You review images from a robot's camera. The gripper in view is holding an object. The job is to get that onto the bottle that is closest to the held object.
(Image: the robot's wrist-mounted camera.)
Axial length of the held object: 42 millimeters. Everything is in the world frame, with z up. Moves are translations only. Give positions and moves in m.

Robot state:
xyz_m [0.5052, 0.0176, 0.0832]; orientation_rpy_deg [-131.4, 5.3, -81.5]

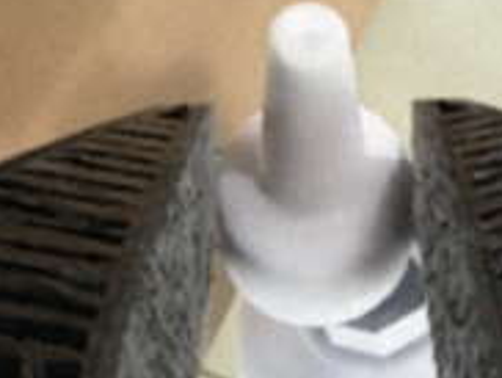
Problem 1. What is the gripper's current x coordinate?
0.5052 m
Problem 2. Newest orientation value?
[-131.4, 5.3, -81.5]
